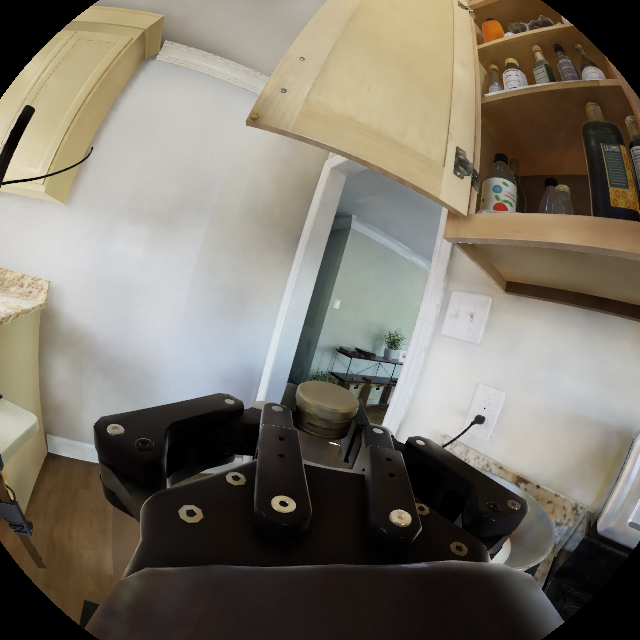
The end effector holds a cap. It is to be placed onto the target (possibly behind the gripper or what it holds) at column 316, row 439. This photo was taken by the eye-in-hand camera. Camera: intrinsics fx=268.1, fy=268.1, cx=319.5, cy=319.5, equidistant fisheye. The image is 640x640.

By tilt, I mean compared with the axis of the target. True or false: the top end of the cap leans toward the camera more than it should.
True

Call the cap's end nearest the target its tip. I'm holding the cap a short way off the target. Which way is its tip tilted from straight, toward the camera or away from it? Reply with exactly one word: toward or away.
away

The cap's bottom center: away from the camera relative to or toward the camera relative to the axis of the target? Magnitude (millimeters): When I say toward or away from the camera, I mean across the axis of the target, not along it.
away, 3.7 mm
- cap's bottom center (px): (320, 422)
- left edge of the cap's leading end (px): (291, 413)
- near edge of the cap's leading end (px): (314, 438)
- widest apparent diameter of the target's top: 50 px
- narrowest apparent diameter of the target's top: 22 px
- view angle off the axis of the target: 62 deg
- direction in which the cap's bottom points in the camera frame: [-0.25, 0.95, 0.16]
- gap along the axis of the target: 8.0 mm
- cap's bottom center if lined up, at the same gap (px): (320, 426)
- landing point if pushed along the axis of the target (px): (315, 435)
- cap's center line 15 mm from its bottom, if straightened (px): (328, 396)
